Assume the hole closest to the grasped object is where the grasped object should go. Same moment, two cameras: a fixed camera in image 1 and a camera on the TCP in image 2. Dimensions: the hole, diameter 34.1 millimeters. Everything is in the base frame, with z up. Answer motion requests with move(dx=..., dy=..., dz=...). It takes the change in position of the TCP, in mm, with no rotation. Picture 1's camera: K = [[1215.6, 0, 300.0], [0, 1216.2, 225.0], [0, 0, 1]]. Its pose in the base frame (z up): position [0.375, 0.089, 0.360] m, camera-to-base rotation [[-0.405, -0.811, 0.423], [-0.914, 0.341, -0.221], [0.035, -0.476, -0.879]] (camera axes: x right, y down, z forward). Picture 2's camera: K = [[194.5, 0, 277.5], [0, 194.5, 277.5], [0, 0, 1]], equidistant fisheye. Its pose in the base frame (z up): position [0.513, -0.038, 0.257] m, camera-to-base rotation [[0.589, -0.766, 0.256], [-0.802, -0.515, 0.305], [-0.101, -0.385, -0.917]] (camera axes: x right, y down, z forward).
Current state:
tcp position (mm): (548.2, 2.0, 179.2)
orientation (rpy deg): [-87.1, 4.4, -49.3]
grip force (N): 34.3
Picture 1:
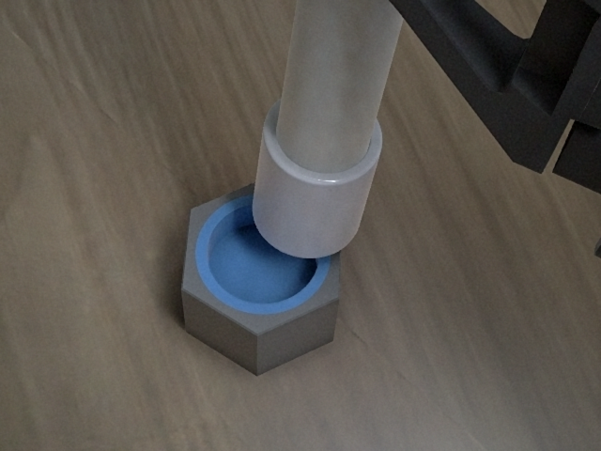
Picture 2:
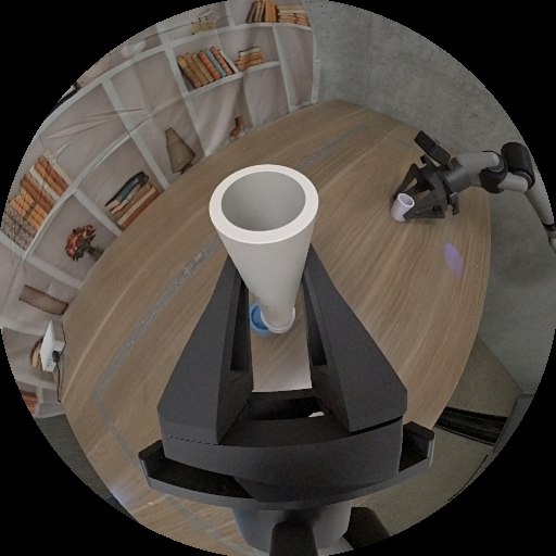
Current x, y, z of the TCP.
(548.2, 2.0, 179.2)
